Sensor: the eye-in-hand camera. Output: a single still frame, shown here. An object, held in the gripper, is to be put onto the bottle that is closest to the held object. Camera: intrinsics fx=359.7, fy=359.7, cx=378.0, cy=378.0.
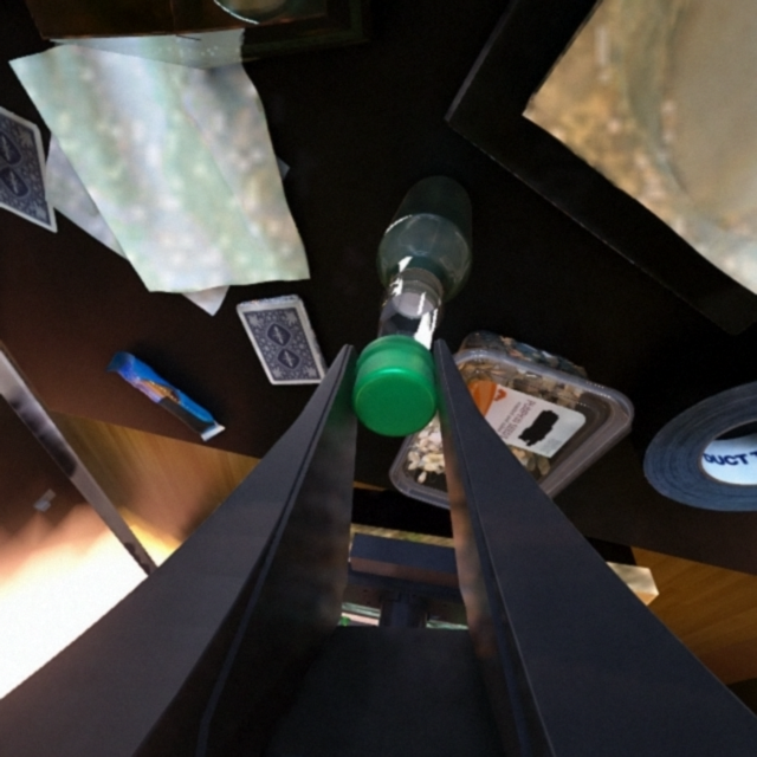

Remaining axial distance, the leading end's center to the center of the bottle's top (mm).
17.8 mm

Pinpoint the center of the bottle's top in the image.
(404, 334)

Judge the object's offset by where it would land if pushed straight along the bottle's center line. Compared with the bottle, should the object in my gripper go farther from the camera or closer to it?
It should go closer to the camera.

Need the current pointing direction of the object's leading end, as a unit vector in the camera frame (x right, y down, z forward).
[0.07, -0.56, 0.83]

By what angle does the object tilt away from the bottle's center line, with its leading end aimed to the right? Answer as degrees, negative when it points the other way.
-6.2

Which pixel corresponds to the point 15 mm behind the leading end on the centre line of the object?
(394, 396)

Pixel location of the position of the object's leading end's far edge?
(388, 399)

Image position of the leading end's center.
(396, 369)

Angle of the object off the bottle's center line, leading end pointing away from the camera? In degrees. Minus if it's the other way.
6.6

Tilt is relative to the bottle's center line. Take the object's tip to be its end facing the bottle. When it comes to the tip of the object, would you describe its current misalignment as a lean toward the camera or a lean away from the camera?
Away

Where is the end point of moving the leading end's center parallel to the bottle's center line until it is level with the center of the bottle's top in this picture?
(403, 339)

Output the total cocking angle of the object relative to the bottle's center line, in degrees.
9.1°
